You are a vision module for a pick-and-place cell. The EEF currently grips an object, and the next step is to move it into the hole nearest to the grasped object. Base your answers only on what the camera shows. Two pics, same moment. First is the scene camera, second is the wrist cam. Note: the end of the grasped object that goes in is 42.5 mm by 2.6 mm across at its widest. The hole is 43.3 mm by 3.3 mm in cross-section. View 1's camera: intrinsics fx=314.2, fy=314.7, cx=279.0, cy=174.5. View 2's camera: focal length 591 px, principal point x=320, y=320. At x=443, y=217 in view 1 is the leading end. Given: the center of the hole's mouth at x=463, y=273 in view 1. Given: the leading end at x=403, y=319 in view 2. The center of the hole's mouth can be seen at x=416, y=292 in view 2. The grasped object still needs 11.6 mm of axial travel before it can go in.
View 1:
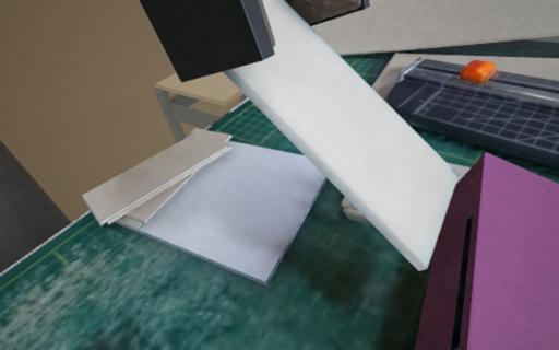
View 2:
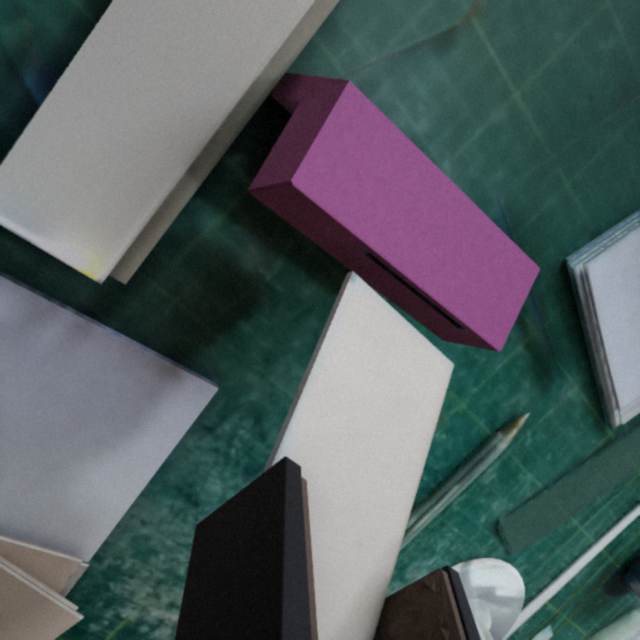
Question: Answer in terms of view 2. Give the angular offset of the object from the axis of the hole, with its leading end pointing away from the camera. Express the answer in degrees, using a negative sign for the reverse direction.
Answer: 20
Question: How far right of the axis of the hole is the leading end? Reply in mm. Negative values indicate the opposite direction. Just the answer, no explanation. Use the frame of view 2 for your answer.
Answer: 0.2
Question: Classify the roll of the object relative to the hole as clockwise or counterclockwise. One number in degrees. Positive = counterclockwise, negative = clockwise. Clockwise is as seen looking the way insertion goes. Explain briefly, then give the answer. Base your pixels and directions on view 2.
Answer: Across its leading end, its midline runs from x=350, y=271 to x=452, y=361
Matched to the hole, that would run from x=353, y=270 to x=449, y=362
So it's rolled about 3° counterclockwise
Answer: 3
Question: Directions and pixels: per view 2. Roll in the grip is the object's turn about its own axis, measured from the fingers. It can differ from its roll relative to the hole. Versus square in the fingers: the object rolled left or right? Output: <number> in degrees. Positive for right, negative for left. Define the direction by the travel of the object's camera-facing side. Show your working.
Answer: Across its leading end, its midline runs from x=350, y=271 to x=452, y=361
Square in the fingers, that would run from x=351, y=271 to x=450, y=361
So it's rolled about 1° left
Answer: -1
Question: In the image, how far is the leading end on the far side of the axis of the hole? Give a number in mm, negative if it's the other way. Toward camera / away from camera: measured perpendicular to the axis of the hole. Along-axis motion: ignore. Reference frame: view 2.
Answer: -11.3
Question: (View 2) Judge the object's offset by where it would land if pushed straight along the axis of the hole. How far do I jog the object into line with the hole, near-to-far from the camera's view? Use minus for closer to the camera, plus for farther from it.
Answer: +11.3 mm
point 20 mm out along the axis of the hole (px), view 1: x=394, y=236
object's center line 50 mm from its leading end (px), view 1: x=314, y=87
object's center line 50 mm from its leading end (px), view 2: x=343, y=490
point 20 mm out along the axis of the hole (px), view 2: x=386, y=352
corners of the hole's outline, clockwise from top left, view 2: x=363, y=252, x=370, y=253, x=464, y=329, x=457, y=327
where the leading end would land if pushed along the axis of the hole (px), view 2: x=422, y=282
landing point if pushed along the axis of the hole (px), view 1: x=486, y=238
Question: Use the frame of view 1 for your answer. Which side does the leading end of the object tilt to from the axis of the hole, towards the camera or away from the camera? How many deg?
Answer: away, 10°
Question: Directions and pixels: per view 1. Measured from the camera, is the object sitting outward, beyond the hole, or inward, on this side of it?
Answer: Inward
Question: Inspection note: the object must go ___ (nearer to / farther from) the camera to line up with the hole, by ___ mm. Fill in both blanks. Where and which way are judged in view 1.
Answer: Farther from, 2.0 mm
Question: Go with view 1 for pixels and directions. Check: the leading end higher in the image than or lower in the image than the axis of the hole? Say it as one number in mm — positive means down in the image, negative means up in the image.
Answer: -11.1
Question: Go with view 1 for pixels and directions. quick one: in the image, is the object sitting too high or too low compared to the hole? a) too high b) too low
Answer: a
